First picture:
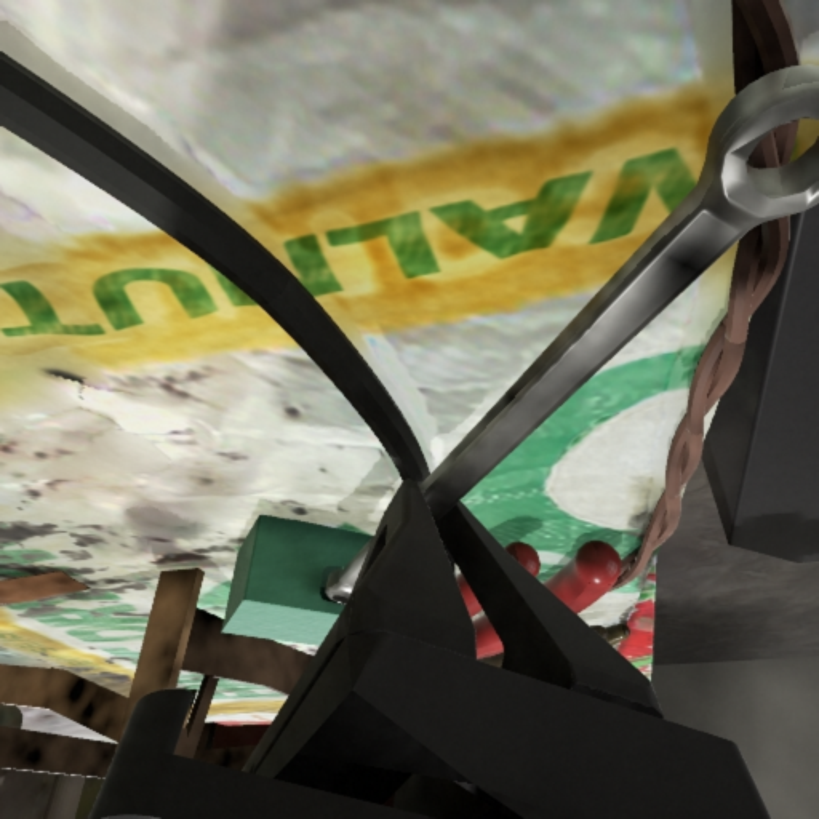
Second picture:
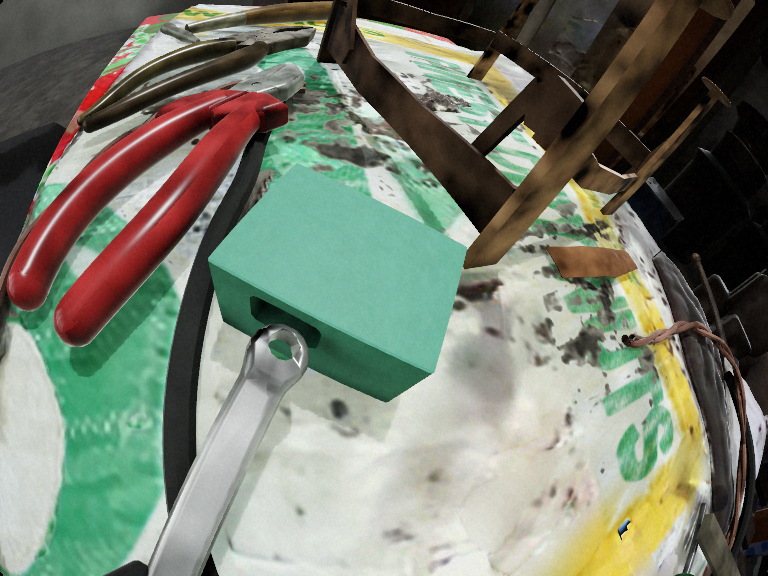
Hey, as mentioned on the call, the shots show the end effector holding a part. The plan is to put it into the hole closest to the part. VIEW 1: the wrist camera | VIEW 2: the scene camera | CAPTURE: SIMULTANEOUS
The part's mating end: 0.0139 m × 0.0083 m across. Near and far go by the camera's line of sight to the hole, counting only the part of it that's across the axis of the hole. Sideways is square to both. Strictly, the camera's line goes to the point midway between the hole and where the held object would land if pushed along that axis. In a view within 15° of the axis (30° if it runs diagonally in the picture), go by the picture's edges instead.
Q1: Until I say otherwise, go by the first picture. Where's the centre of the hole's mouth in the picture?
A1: (346, 586)

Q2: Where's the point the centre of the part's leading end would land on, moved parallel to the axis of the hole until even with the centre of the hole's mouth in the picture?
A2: (337, 595)

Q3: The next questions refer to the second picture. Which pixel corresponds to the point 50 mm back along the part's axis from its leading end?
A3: (190, 530)

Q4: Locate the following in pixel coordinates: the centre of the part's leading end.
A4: (290, 331)

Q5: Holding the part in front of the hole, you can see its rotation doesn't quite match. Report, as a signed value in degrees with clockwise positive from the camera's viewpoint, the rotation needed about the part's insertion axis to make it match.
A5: -9.5 degrees

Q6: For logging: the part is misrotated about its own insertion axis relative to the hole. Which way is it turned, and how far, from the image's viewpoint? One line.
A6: clockwise 9.5 degrees

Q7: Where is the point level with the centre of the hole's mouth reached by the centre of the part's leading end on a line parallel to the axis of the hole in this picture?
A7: (295, 322)

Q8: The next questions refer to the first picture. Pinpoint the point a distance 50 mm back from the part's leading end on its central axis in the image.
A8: (393, 540)

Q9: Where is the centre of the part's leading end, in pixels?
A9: (339, 593)

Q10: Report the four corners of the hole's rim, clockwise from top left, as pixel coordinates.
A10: (323, 563), (372, 572), (369, 609), (319, 600)

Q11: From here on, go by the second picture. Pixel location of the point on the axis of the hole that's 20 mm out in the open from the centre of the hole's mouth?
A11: (244, 394)

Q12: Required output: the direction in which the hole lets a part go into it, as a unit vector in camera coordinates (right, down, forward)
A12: [0.33, -0.74, 0.59]

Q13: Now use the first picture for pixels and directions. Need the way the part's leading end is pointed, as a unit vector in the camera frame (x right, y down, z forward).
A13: [-0.41, 0.54, 0.73]

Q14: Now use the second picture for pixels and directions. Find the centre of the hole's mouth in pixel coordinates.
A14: (283, 323)

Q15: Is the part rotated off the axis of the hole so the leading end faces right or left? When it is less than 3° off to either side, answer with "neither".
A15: neither

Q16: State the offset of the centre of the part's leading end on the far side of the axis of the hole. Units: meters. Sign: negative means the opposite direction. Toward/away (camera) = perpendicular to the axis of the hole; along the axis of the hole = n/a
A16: -0.0044

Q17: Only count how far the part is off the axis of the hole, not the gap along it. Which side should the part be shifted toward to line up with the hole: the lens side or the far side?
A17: the far side

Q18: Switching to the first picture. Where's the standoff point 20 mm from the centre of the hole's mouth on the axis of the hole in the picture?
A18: (365, 568)

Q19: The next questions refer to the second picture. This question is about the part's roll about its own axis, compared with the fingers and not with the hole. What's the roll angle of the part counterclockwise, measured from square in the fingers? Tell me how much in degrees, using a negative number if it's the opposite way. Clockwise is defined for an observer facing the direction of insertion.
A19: -1.4

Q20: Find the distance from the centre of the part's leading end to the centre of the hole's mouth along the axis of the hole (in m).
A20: 0.0026 m

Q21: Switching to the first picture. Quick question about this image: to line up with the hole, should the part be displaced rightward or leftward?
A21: It should be displaced rightward.

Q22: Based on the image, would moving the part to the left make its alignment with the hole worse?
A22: Yes
